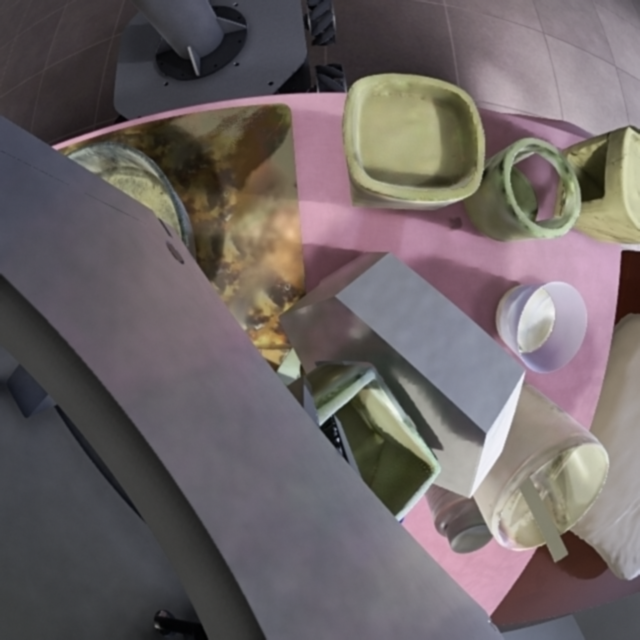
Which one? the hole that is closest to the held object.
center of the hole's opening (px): (371, 409)
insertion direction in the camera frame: [0.71, -0.59, 0.38]
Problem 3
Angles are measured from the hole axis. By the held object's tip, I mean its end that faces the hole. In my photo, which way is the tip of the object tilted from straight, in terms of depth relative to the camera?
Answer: Toward the camera
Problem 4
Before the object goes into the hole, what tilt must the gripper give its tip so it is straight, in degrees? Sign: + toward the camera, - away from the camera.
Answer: -2.3°
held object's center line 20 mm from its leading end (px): (350, 437)
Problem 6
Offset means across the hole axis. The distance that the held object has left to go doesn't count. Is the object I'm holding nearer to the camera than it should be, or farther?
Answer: It's nearer than it should be.
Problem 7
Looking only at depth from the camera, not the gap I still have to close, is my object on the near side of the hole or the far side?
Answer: It's on the near side.
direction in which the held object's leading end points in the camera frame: [0.75, -0.57, 0.33]
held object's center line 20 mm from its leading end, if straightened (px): (352, 438)
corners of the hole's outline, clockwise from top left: (311, 359), (372, 361), (440, 463), (371, 438)
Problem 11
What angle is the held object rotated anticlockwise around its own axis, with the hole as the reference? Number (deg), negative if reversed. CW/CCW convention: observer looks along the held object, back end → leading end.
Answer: 3.0
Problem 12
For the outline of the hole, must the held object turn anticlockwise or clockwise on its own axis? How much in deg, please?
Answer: clockwise, 3.0°
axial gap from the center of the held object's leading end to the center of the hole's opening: 5.7 mm
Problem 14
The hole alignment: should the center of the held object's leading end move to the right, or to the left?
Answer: left
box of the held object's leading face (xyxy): [320, 361, 445, 471]
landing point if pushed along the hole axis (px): (384, 405)
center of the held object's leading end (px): (378, 412)
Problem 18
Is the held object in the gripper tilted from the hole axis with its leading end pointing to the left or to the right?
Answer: right
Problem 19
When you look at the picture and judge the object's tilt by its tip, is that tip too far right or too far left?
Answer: The tip is too far right.
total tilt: 4.0°
